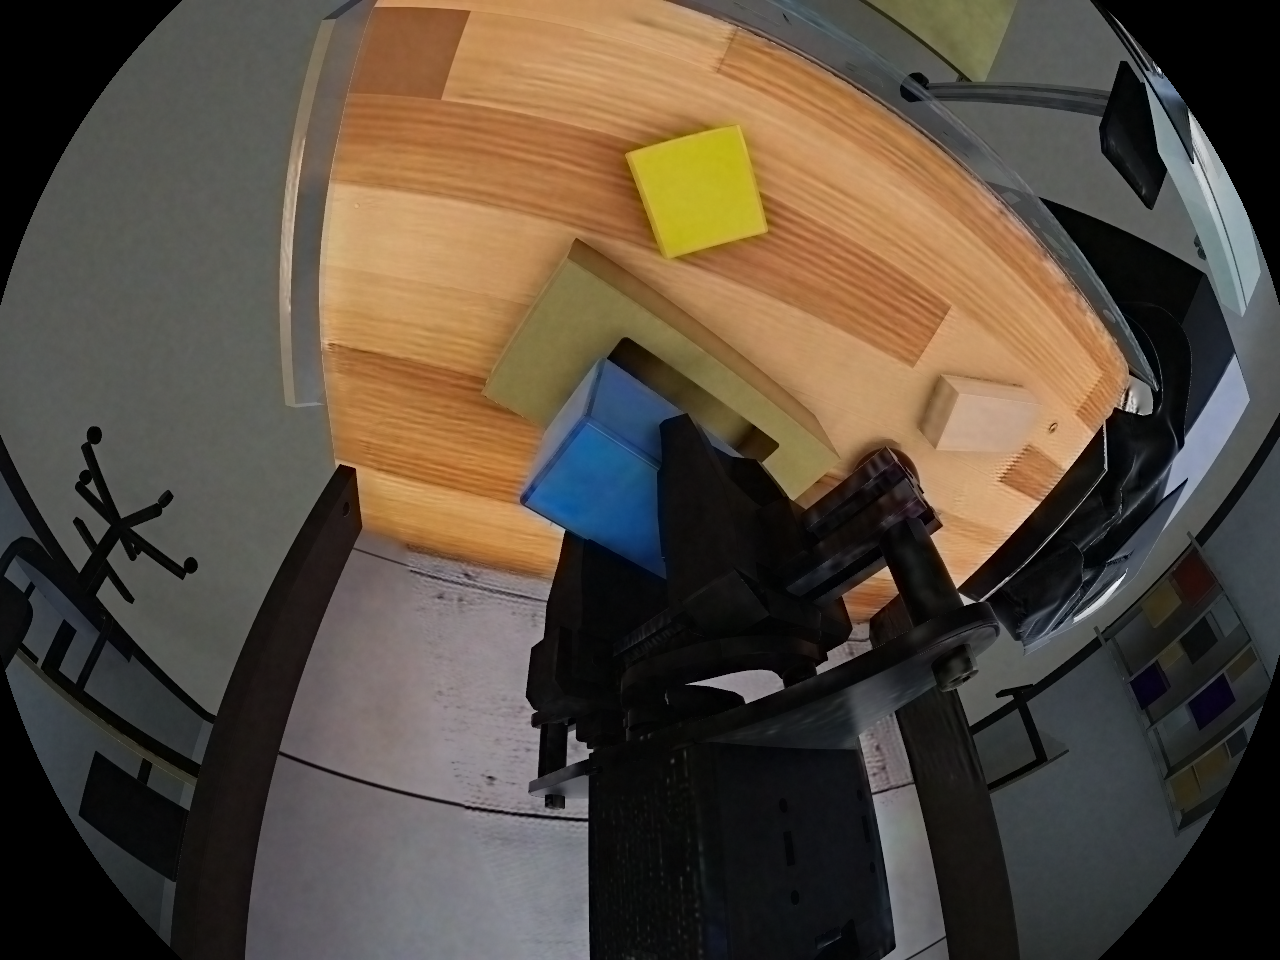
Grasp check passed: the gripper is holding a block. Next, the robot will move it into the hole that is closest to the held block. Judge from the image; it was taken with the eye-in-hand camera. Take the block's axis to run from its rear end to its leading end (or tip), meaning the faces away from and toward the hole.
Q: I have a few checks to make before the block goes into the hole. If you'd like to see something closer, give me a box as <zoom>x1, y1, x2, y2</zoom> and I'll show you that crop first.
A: <zoom>370, 120, 840, 590</zoom>
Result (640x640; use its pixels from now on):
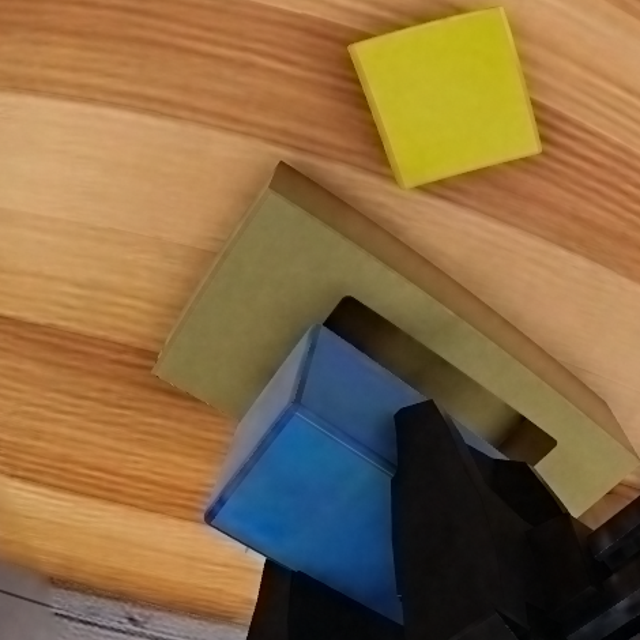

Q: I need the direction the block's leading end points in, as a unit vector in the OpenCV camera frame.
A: [0.06, -0.63, 0.77]

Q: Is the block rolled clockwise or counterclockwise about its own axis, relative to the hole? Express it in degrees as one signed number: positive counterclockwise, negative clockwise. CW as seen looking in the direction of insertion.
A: 0

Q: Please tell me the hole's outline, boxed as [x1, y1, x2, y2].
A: [263, 293, 560, 520]

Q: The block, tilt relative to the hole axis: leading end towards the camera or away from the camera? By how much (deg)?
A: Away, 3 degrees

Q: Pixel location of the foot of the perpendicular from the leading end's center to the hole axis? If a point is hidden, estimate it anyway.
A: (430, 477)

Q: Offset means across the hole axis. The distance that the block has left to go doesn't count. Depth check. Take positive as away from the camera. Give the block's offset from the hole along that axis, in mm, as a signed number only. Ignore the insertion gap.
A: -5.9

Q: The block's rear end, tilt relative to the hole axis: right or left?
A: Left

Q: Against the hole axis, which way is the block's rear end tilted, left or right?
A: Left

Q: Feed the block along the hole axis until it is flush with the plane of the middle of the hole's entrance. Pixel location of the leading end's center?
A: (394, 404)

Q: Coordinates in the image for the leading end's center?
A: (402, 458)

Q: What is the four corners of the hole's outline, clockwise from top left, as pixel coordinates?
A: (346, 293), (560, 442), (474, 520), (263, 401)

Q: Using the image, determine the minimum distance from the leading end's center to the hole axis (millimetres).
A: 7.8 mm
